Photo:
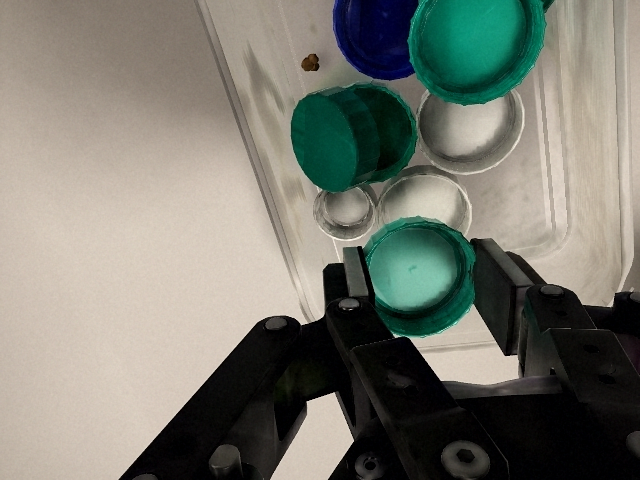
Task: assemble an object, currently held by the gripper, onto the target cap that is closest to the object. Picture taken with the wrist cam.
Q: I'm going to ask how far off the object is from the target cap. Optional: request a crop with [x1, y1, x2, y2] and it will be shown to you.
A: [270, 130, 510, 370]
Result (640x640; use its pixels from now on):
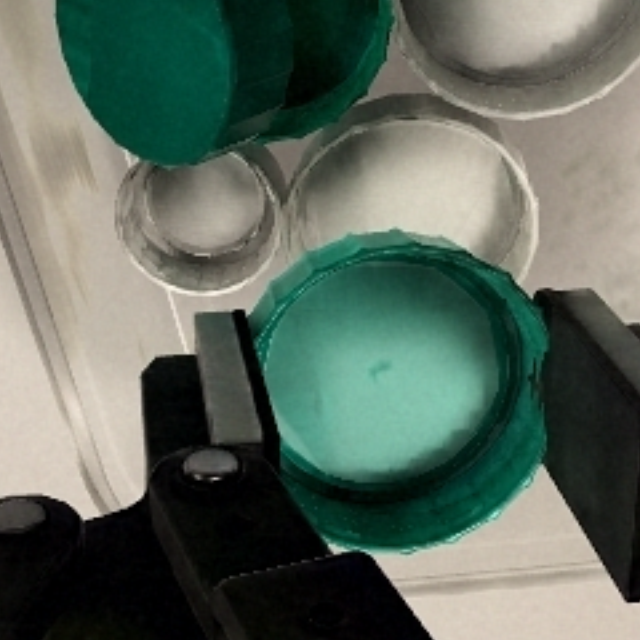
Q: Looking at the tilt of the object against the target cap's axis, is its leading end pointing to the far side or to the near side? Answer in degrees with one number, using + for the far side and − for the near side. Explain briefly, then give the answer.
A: Leading end at (380, 372)
10 mm back along its center line: (395, 399)
If it were straight, that would be at (379, 413)
The difference has a component of 12.2 px to the near side
At about 6.8 px/mm, that's 12.2 / 6.8 = 1.8 mm
Its rear end leans asin(1.8 / 10) = 10° that way, so its leading end points to the far side
=> 10
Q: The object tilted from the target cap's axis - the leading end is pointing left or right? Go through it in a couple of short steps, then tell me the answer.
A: Leading end at (380, 372)
10 mm back along its center line: (395, 399)
If it were straight, that would be at (379, 413)
The difference has a component of 16.5 px right
At about 8.16 px/mm, that's 16.5 / 8.16 = 2.0 mm
Its rear end leans asin(2.0 / 10) = 12° that way, so its leading end points left
=> left
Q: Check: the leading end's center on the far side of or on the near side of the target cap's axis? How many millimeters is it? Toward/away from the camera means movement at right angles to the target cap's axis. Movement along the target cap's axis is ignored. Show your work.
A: Leading end at (380, 372), target cap at (407, 233)
Gap along the axis ≈ 39.7 mm
Pushed straight on, it lands at (383, 245)
Its miss has a component of 11.5 px to the far side
Scale that way ≈ 5.74 px/mm
Offset = 11.5 / 5.74 = 2.0 mm
=> 2.0 mm to the far side
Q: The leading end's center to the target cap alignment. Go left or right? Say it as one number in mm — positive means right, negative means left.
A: 3.7
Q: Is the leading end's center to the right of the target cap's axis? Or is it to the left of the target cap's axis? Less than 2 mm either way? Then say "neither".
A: left
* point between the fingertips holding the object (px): (383, 375)
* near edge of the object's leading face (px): (375, 225)
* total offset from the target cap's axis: 4.2 mm
